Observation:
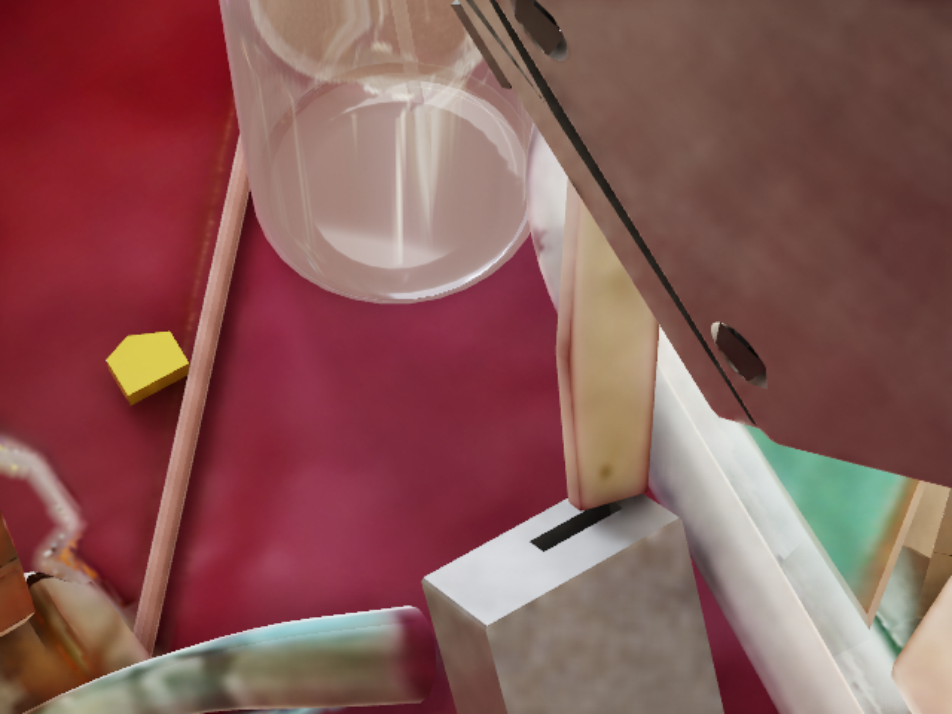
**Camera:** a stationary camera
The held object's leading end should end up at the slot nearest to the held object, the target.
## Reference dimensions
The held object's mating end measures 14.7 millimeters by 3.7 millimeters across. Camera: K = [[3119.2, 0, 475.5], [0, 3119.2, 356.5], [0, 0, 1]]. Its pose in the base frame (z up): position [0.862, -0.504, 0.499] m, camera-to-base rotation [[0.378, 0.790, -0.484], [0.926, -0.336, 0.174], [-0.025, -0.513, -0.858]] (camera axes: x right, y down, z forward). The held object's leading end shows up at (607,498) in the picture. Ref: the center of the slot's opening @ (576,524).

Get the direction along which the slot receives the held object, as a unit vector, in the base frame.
[0.50, 0.00, -0.87]

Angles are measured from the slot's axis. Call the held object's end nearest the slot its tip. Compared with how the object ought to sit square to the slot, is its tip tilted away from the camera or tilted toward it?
Toward it

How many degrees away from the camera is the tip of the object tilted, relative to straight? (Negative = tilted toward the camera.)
-6°

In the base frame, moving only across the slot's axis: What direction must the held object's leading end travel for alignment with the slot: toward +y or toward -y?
-y

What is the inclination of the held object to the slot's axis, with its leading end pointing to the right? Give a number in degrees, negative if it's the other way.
-13

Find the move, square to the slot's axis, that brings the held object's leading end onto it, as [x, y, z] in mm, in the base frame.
[1.6, -6.5, 0.9]

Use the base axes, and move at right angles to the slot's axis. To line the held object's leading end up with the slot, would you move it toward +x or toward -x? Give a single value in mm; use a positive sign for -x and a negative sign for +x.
-1.6

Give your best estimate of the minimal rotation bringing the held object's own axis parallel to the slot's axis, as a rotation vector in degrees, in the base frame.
[12, 3, 7]

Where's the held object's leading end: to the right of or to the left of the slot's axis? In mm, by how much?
right, 5.9 mm

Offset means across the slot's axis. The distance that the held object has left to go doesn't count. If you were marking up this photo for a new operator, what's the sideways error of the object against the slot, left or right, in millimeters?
Right, 5.9 mm

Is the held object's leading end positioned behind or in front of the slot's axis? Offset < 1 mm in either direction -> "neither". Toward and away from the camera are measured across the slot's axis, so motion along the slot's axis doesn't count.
behind

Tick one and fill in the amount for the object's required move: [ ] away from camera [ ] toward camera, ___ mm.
Toward camera, 3.3 mm
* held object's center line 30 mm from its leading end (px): (610,324)
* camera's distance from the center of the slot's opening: 49.4 cm
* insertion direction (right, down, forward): [0.21, 0.84, 0.50]
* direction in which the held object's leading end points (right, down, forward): [0.00, 0.92, 0.40]
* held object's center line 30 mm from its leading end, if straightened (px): (571,339)
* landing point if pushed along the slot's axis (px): (609,505)
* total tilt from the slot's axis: 14°
